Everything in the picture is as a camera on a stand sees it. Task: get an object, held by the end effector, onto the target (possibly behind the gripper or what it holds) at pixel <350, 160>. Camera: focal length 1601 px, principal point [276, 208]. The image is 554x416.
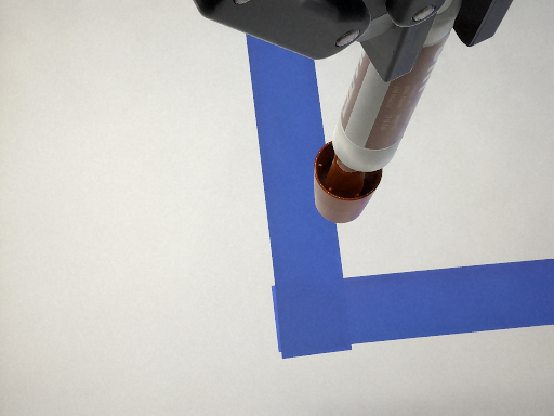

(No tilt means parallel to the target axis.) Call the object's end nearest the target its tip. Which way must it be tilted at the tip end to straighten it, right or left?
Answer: right

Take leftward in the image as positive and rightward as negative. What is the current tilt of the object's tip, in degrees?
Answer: 2°

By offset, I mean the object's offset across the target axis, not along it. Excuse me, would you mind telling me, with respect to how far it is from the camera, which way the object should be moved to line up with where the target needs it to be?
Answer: Nearer the camera

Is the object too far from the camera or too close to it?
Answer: Too far from the camera, by 5 mm.

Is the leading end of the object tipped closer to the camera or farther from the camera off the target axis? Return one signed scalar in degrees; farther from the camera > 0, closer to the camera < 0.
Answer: 3

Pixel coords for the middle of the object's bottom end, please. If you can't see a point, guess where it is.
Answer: [364, 141]

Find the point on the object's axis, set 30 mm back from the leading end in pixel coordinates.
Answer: [381, 99]

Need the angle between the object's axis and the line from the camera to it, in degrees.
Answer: 23°

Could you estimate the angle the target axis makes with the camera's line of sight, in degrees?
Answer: 25°

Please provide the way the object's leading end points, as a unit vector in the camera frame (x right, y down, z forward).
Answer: [-0.09, 0.32, 0.94]

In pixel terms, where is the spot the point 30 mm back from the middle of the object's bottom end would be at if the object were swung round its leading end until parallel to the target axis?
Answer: [378, 93]

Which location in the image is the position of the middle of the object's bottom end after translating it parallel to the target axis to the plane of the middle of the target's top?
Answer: [362, 147]
